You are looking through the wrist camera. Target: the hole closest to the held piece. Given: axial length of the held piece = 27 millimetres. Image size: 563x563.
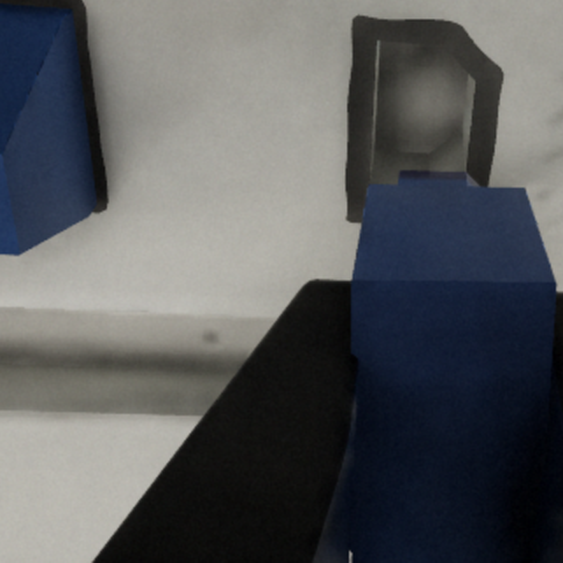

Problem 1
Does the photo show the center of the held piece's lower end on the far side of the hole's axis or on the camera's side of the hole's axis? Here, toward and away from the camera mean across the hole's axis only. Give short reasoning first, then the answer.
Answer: Leading end at [441, 260], hole at [421, 129]
Gap along the axis ≈ 14.5 mm
Pushed straight in, it lands at [439, 177]
Its miss has a component of 48.0 px away from the camera
Scale that way ≈ 8.51 px/mm
Offset = 48.0 / 8.51 = 5.6 mm
Answer: Far side
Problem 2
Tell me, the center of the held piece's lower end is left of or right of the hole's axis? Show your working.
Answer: Leading end at [441, 260], hole at [421, 129]
Gap along the axis ≈ 14.5 mm
Pushed straight in, it lands at [439, 177]
Its miss has a component of 17.6 px right
Scale that way ≈ 9.79 px/mm
Offset = 17.6 / 9.79 = 1.8 mm
Answer: Right
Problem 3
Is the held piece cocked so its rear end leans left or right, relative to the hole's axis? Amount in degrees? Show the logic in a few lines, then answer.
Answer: Leading end at [441, 260]
20 mm back along its center line: [446, 379]
If it were straight, that would be at [444, 429]
The difference has a component of 2.0 px right
At about 14.49 px/mm, that's 2.0 / 14.49 = 0.1 mm
Its rear end leans asin(0.1 / 20) = 0° that way
Answer: 0°
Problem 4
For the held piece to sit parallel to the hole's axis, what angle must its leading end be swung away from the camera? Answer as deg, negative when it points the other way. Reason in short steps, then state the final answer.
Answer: Leading end at [441, 260]
20 mm back along its center line: [446, 379]
If it were straight, that would be at [444, 429]
The difference has a component of 45.8 px towards the camera
At about 10.66 px/mm, that's 45.8 / 10.66 = 4.3 mm
Its rear end leans asin(4.3 / 20) = 12° that way, so its leading end points away from the camera
Answer: -12
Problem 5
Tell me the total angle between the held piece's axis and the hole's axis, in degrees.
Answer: 12°
